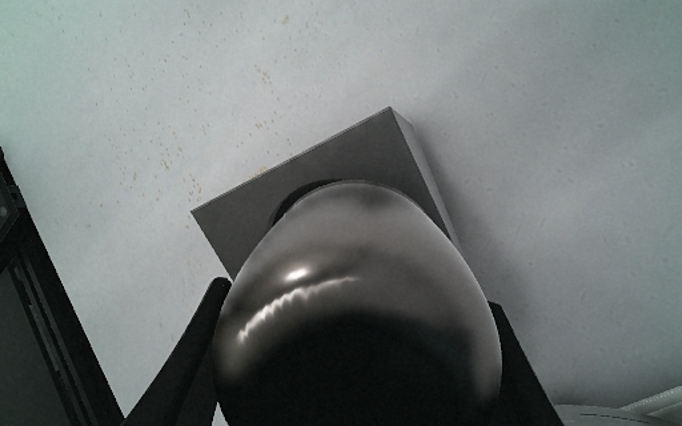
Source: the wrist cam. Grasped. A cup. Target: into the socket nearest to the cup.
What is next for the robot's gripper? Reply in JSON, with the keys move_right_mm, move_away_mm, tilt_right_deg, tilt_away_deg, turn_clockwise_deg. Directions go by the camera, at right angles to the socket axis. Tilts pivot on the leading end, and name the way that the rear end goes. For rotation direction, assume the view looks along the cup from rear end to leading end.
{"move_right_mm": -8.0, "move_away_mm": 8.2, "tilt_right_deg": -6, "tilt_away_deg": 0, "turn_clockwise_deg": 0}
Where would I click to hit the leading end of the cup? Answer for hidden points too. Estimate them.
(355, 263)
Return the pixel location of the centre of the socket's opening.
(338, 256)
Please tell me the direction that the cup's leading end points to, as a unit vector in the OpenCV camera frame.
[0.04, -0.30, 0.95]
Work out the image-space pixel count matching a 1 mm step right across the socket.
2.1
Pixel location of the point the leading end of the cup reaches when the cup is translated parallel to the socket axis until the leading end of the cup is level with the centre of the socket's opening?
(359, 246)
